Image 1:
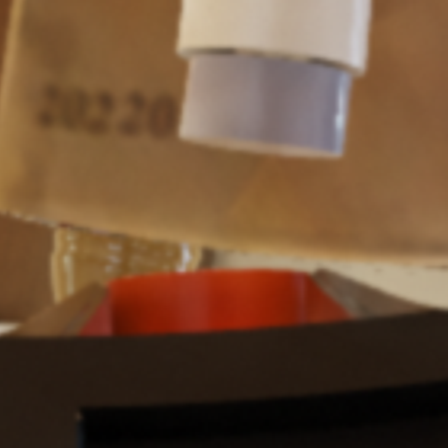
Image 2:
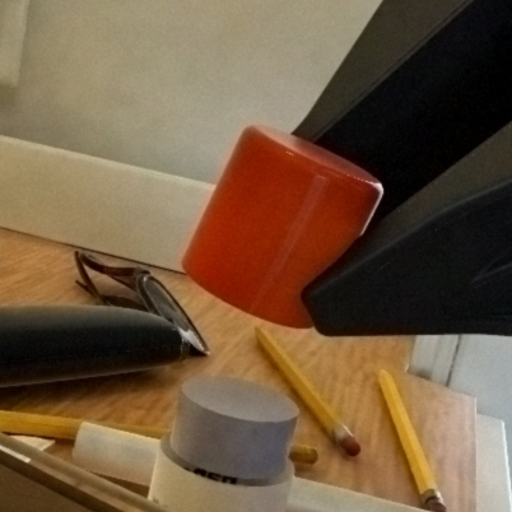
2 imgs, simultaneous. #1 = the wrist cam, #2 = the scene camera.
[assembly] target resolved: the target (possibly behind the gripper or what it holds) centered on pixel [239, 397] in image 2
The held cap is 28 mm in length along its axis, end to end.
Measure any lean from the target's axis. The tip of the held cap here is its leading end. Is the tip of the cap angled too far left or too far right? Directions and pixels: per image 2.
Too far left
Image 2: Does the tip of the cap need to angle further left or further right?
Further right
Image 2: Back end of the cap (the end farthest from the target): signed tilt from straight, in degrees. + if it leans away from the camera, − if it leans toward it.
-2°
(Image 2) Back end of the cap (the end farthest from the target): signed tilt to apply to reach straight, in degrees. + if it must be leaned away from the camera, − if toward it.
2°
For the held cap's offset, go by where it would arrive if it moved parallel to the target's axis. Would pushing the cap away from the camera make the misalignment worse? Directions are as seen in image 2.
Yes
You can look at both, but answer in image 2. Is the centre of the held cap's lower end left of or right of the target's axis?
left
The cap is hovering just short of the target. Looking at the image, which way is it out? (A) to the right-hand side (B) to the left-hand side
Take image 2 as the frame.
B
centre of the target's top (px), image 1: (260, 148)
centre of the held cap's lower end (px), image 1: (207, 280)
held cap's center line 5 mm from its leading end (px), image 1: (209, 317)
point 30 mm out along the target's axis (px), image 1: (229, 366)
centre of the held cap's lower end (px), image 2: (248, 292)
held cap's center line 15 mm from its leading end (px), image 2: (284, 217)
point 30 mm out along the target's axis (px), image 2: (275, 238)
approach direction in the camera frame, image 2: [-0.19, 0.94, 0.28]
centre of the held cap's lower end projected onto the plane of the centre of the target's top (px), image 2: (227, 388)
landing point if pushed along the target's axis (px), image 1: (227, 143)
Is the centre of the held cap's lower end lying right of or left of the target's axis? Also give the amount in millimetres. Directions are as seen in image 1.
4.4 mm left
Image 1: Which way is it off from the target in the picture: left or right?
Left
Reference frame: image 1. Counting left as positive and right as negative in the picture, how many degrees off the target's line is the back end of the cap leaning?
-10°
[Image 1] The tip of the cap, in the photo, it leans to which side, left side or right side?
left
